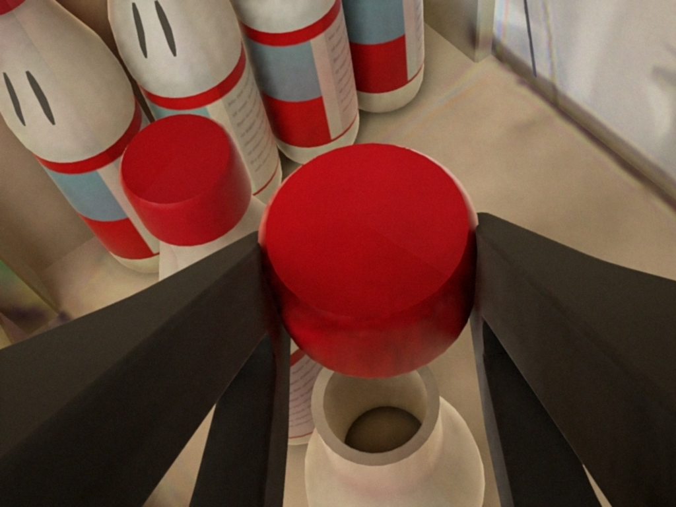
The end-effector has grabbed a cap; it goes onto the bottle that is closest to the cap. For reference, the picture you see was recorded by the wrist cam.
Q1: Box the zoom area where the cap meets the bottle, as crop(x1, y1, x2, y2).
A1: crop(210, 100, 610, 500)
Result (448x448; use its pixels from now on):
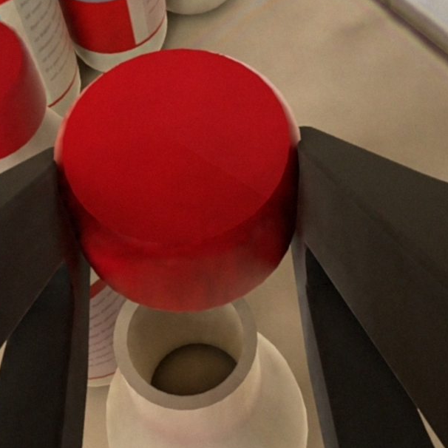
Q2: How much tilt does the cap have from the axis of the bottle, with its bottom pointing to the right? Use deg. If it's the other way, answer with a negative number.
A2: -1
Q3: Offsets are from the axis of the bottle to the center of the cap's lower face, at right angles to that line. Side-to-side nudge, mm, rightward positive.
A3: -3 mm
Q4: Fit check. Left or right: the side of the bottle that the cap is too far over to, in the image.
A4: Right
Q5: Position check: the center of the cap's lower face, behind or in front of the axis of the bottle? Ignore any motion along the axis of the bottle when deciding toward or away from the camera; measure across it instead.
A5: Behind
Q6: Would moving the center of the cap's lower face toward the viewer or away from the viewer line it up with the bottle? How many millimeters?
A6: Toward, 3 mm
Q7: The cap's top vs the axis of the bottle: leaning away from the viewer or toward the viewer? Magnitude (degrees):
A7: 0°
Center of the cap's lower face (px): (184, 206)
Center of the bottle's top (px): (184, 337)
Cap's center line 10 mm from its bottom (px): (177, 162)
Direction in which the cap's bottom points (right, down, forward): [0.11, 0.49, 0.87]
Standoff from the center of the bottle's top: 35 mm
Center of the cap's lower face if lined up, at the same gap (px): (160, 238)
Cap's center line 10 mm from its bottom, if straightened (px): (176, 162)
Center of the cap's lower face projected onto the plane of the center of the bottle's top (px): (202, 312)
